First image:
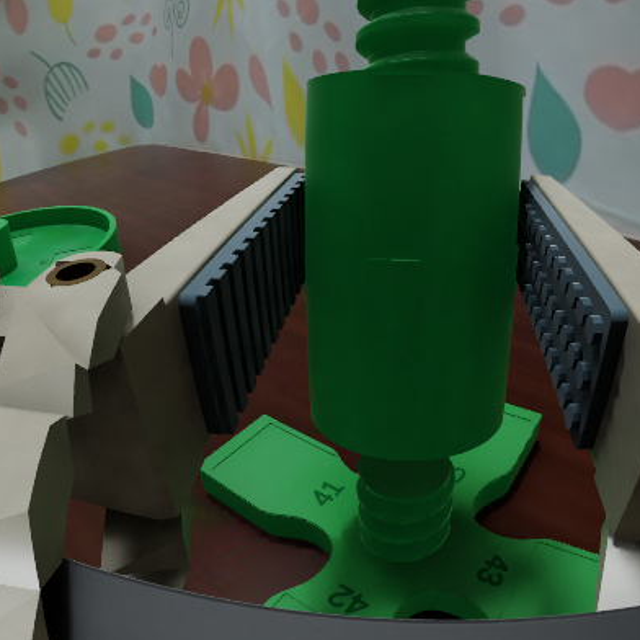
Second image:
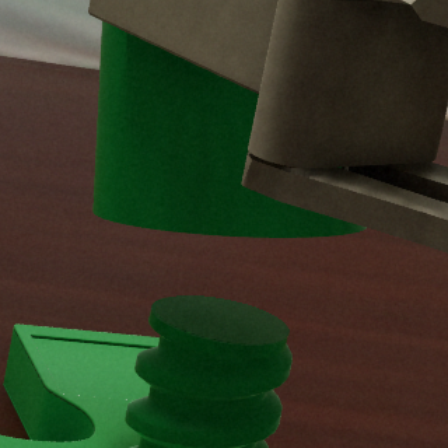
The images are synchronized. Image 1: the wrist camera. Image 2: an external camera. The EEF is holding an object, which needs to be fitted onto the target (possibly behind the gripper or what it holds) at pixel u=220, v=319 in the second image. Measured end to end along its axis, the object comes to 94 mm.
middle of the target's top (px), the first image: (404,464)
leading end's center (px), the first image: (407,407)
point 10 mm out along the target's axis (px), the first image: (404,433)
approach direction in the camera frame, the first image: [-0.02, 0.91, 0.41]
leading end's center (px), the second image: (230,218)
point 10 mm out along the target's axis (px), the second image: (232,257)
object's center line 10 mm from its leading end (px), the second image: (233,152)
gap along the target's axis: 15.5 mm
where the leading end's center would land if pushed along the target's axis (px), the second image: (211,313)
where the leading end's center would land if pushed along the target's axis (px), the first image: (406,456)
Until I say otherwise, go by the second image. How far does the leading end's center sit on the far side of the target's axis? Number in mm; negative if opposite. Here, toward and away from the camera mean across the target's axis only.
+2.1
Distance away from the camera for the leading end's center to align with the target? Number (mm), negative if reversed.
-2.1
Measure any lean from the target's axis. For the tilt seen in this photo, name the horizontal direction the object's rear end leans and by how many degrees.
Left, 8°
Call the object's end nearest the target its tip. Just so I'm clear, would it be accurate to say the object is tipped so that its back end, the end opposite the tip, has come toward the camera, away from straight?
No
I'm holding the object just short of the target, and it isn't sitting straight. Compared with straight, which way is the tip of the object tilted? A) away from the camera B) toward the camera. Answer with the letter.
B
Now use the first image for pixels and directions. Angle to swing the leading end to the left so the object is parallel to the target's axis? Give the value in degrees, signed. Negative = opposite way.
-1
